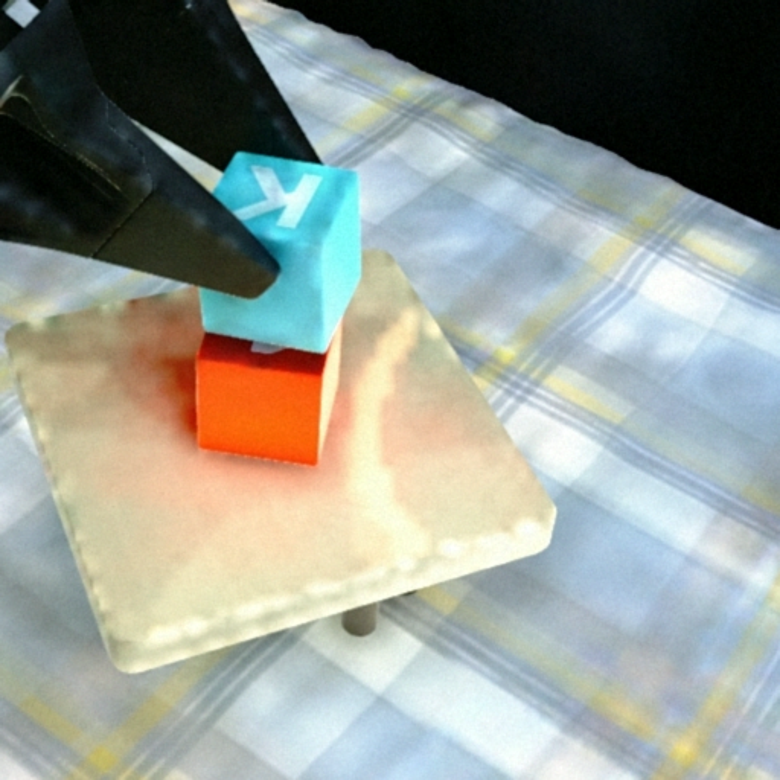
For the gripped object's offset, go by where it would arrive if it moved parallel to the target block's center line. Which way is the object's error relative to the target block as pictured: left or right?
Right
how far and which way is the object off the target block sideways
2.8 mm right
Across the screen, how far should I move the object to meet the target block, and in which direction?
2.8 mm to the left
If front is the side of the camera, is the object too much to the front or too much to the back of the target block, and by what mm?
Too much to the back, 3.0 mm.
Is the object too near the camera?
No
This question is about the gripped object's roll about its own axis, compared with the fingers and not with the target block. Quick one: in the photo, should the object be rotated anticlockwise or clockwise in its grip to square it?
It should be rotated clockwise in its grip.
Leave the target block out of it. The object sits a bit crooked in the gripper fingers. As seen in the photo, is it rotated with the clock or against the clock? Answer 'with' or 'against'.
against
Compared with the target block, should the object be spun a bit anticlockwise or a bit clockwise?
anticlockwise
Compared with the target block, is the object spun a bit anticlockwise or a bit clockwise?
clockwise
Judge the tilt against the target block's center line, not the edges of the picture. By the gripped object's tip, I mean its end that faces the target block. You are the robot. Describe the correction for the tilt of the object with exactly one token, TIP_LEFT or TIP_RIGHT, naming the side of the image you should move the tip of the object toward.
TIP_LEFT
